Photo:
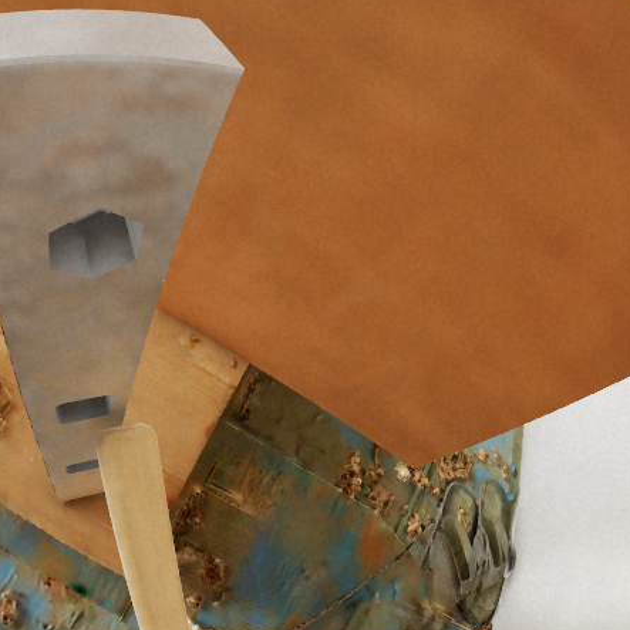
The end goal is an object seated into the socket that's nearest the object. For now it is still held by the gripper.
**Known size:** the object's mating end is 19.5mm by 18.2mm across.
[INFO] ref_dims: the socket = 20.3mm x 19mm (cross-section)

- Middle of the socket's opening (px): (84, 410)
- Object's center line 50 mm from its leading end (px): (147, 558)
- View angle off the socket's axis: 69°
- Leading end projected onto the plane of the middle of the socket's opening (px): (117, 404)
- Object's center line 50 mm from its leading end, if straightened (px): (163, 572)

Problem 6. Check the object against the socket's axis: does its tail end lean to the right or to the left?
Left

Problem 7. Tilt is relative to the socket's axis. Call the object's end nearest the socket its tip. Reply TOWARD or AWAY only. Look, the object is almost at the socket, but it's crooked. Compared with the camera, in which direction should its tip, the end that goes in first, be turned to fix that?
AWAY

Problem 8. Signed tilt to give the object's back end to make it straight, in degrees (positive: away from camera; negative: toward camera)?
-28°
